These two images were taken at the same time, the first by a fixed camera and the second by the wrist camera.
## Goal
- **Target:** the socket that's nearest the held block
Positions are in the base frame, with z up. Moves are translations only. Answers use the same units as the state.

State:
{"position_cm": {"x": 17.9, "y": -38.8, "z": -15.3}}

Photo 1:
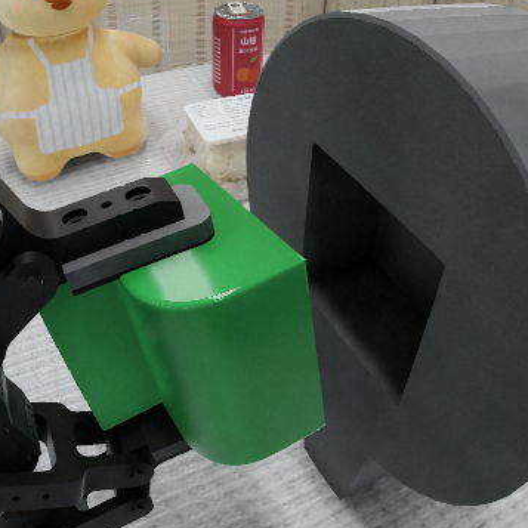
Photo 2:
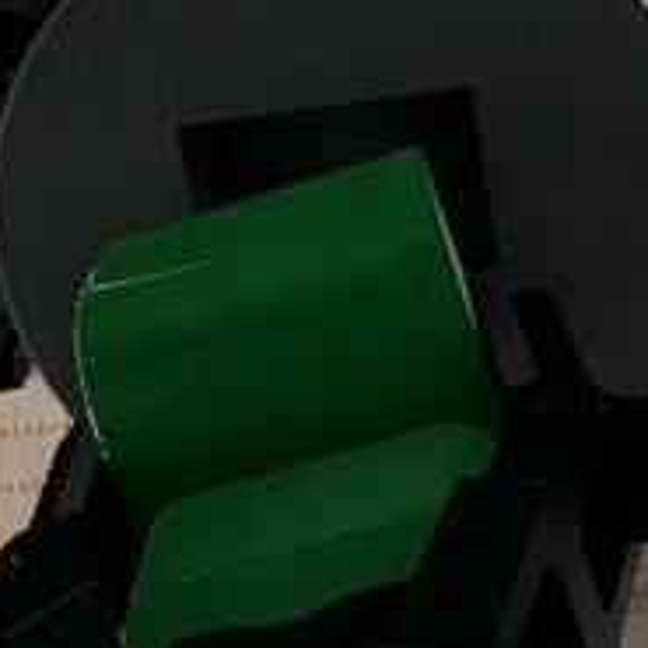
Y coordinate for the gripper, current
-38.8
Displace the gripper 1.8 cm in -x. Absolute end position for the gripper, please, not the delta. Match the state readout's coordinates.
{"x": 16.1, "y": -38.8, "z": -15.3}
